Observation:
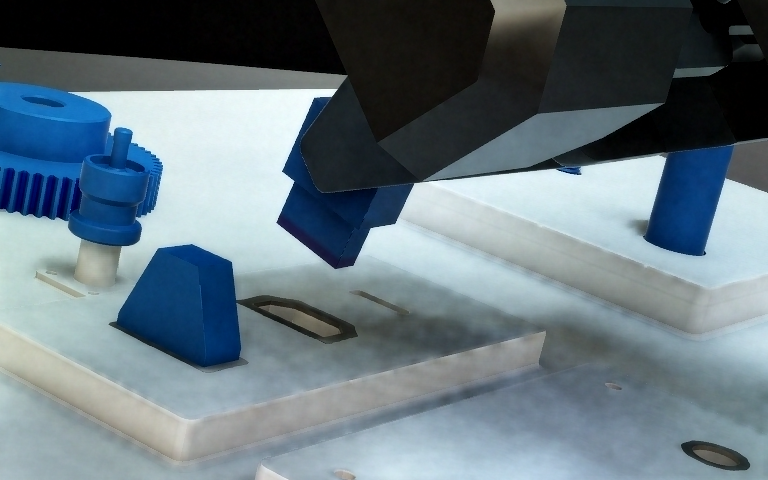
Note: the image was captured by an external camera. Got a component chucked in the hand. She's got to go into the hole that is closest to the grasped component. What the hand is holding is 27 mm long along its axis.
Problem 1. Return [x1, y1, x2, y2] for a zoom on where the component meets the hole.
[190, 140, 410, 360]
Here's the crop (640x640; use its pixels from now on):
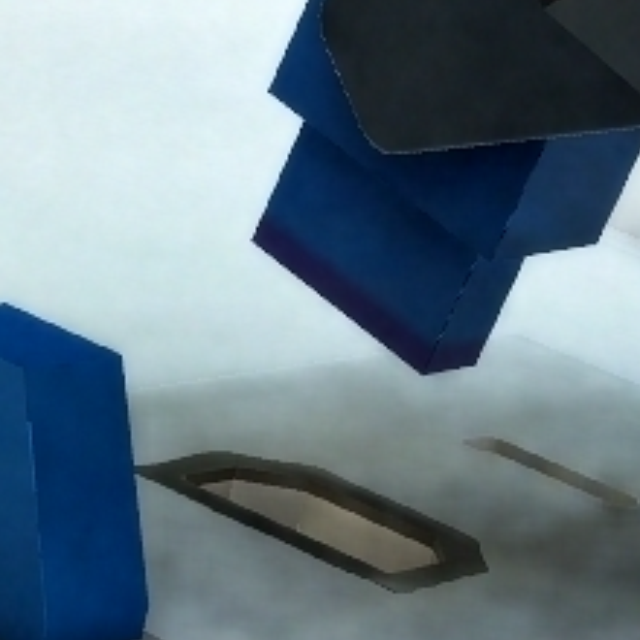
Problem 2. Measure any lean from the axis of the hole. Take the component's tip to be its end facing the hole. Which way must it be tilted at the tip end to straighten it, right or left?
right
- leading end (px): [371, 301]
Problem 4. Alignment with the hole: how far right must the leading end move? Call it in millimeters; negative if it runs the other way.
0
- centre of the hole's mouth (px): [327, 515]
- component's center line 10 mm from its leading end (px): [429, 174]
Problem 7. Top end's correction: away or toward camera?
away
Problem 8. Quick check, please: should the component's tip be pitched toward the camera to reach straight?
Yes
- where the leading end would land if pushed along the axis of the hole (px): [323, 514]
